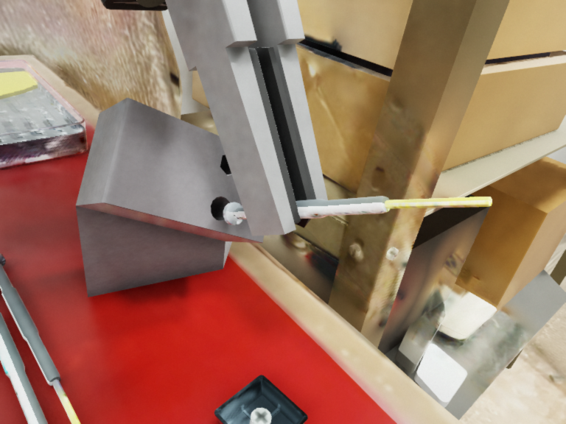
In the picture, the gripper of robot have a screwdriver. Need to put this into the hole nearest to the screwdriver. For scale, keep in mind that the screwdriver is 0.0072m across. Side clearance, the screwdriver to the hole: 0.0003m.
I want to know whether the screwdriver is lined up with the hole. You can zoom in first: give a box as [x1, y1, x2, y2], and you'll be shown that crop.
[170, 160, 270, 260]
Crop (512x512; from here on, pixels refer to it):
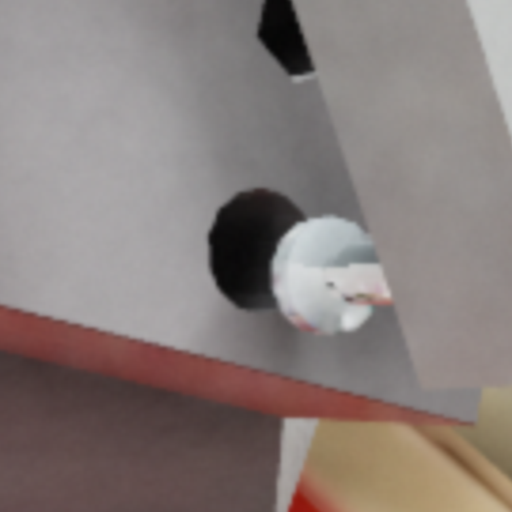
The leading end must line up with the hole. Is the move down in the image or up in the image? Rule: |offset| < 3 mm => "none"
none
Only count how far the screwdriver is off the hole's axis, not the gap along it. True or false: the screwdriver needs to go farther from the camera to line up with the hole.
False
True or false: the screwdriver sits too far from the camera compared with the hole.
True
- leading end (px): (316, 276)
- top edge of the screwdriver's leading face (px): (313, 218)
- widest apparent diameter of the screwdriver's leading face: 114 px
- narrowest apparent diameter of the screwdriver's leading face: 94 px
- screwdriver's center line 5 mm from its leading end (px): (364, 273)
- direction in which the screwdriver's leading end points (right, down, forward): [-0.67, 0.03, 0.74]
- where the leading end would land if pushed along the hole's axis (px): (291, 277)
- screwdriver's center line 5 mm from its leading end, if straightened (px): (363, 274)
